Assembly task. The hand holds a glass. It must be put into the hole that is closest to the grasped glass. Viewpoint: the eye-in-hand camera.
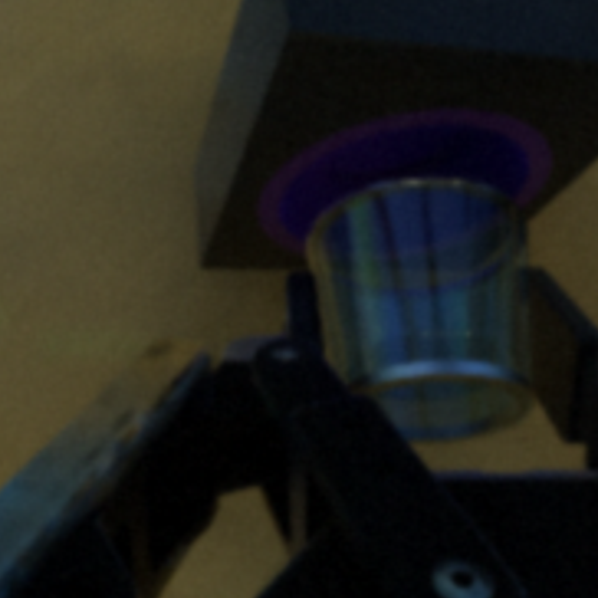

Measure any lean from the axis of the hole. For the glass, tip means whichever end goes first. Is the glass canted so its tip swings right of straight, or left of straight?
Right
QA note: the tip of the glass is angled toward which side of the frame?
Right
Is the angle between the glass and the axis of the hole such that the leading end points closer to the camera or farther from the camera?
Farther
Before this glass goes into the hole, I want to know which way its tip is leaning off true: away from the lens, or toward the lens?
Away from the lens
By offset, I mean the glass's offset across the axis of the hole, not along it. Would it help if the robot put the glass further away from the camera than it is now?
No
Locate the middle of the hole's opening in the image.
[402, 198]
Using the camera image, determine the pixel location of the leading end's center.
[414, 241]
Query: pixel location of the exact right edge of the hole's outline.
[529, 170]
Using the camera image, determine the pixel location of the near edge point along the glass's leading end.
[402, 176]
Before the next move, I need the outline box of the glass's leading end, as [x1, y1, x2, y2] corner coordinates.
[306, 174, 527, 294]
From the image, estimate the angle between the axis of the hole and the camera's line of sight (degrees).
62.0 degrees
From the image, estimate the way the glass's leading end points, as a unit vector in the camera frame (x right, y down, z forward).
[0.00, -0.82, 0.57]
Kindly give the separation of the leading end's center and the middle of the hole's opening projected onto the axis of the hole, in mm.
6.8 mm
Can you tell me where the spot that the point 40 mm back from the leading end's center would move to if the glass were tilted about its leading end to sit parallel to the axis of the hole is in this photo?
[453, 418]
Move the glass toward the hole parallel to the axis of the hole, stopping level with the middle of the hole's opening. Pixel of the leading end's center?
[408, 215]
